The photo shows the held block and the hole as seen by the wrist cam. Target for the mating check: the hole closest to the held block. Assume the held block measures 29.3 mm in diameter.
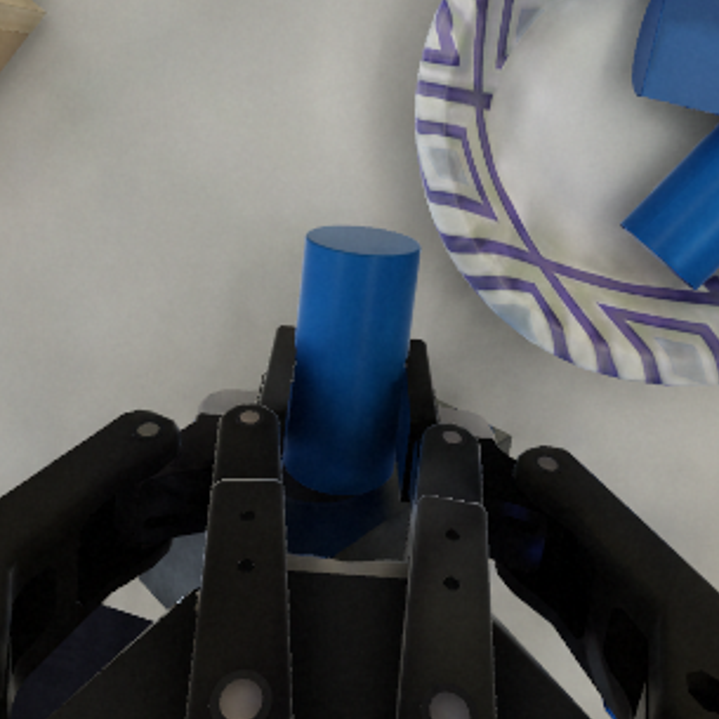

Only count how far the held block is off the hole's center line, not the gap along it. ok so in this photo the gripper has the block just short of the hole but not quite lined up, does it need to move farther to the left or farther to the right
farther to the left

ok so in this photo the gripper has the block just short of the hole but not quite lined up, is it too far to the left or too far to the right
too far to the right
